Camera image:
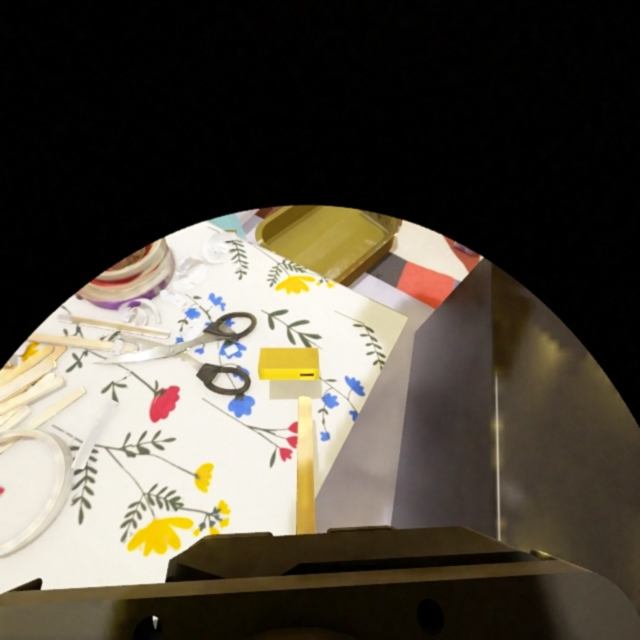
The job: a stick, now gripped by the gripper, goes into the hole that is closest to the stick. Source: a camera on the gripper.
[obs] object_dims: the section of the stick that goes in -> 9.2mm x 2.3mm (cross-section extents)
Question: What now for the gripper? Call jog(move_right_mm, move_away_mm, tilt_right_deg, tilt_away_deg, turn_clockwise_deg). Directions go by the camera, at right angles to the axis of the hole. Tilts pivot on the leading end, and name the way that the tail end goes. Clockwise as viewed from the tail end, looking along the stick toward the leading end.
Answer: jog(2.1, -2.7, 0, 8, -8)

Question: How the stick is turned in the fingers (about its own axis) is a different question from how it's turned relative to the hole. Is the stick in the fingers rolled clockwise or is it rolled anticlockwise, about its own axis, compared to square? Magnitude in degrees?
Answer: Hard to tell from this view: somewhere between 27.0 degrees clockwise and 4.0 degrees anticlockwise. I'd look again from closer, or from another side.
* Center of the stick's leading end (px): (304, 397)
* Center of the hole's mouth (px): (307, 374)
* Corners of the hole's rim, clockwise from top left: (300, 373), (314, 373), (314, 376), (300, 376)
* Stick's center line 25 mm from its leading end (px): (304, 428)
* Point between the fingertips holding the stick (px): (305, 593)
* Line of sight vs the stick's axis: 49.4 degrees
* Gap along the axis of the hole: 17.8 mm
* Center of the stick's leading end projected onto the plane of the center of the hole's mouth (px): (304, 377)
